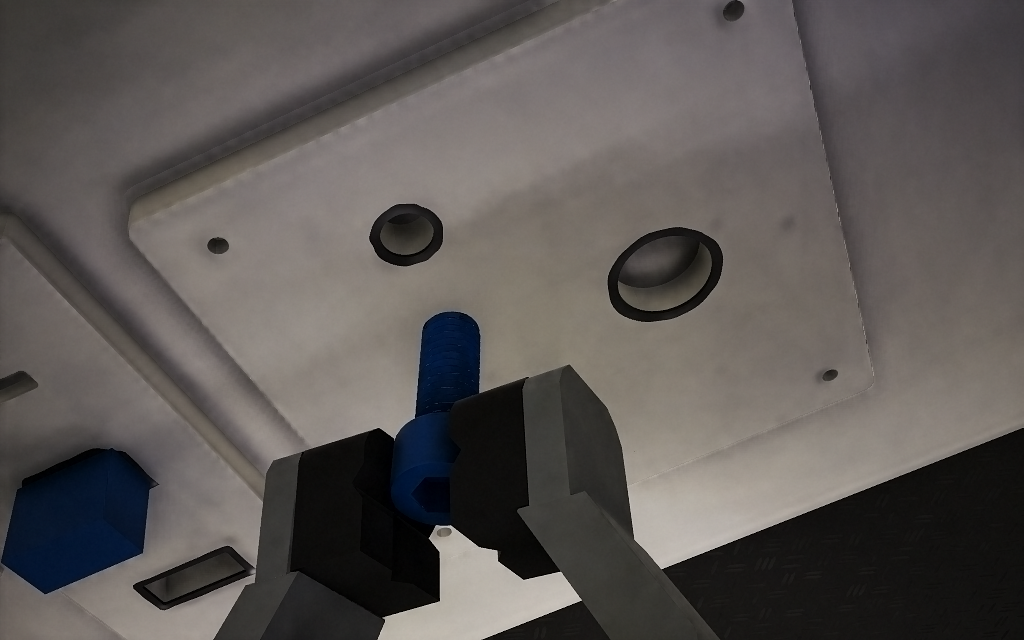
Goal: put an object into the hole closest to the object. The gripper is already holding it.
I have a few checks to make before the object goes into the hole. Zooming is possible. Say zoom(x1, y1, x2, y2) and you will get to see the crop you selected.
zoom(140, 50, 710, 620)
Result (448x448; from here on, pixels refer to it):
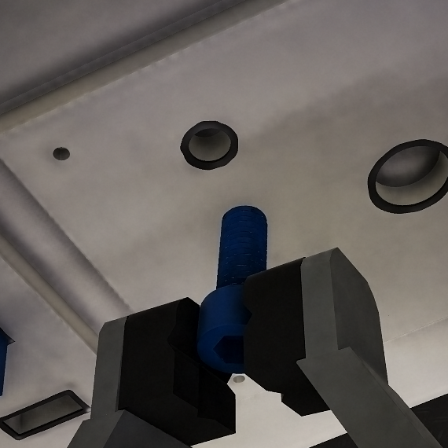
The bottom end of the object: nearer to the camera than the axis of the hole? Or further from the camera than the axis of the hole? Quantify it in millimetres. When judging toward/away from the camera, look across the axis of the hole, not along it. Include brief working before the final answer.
Leading end at [244, 222], hole at [210, 145]
Gap along the axis ≈ 35.0 mm
Pushed straight in, it lands at [221, 112]
Its miss has a component of 30.9 px nearer to the camera
Scale that way ≈ 3.88 px/mm
Offset = 30.9 / 3.88 = 8.0 mm
Answer: 8.0 mm nearer
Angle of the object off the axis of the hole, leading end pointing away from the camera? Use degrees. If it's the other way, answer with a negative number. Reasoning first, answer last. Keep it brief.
Leading end at [244, 222]
20 mm back along its center line: [240, 309]
If it were straight, that would be at [262, 304]
The difference has a component of 1.9 px further from the camera
At about 4.24 px/mm, that's 1.9 / 4.24 = 0.4 mm
Its rear end leans asin(0.4 / 20) = 1° that way, so its leading end points nearer to the camera
Answer: -1
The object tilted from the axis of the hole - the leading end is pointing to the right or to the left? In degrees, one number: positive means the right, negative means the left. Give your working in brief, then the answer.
Leading end at [244, 222]
20 mm back along its center line: [240, 309]
If it were straight, that would be at [262, 304]
The difference has a component of 22.6 px to the left
At about 6.31 px/mm, that's 22.6 / 6.31 = 3.6 mm
Its rear end leans asin(3.6 / 20) = 10° that way, so its leading end points to the right
Answer: 10
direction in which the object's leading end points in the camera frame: [-0.01, -0.69, 0.73]
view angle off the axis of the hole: 36°
